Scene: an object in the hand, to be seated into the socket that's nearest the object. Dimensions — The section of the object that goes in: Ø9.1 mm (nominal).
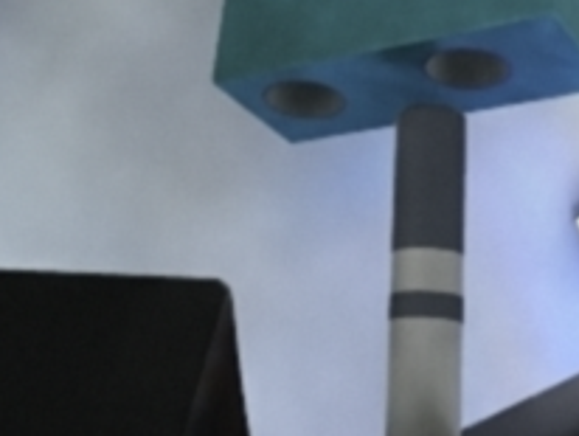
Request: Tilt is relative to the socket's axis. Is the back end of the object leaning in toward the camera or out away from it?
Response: away

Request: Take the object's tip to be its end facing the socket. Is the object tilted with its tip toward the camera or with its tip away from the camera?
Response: It's tilted 10° with its tip toward the camera.

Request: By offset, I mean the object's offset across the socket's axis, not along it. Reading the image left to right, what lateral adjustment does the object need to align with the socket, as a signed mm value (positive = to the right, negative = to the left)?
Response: +4.6 mm

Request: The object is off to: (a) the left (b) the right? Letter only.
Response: a
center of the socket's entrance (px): (467, 69)
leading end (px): (431, 112)
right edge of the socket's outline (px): (509, 71)
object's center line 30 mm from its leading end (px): (424, 356)
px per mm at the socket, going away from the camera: 3.5
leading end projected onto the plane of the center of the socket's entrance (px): (433, 67)
